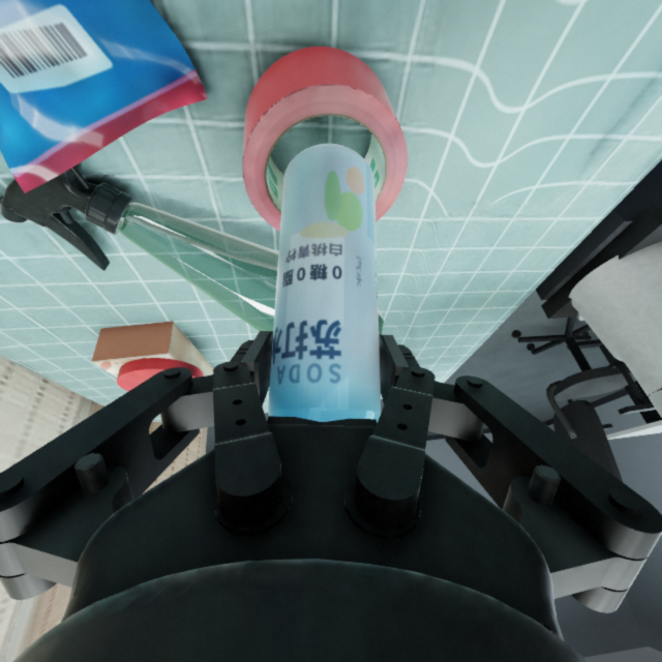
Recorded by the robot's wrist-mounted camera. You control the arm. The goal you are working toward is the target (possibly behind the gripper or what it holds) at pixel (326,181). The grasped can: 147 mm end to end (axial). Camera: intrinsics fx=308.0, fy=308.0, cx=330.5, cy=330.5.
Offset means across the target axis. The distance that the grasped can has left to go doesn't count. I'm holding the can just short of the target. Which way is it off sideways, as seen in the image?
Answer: Right.
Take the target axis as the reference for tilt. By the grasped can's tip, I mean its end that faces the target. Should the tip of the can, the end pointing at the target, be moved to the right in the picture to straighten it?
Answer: No
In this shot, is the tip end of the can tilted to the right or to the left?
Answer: It's tilted to the right.
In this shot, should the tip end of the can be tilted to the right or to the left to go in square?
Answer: It should be tilted to the left.
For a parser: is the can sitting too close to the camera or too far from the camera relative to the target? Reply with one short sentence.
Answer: It is too close to the camera.
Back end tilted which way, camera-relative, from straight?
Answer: Away from the camera.
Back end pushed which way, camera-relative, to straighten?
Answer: Toward the camera.
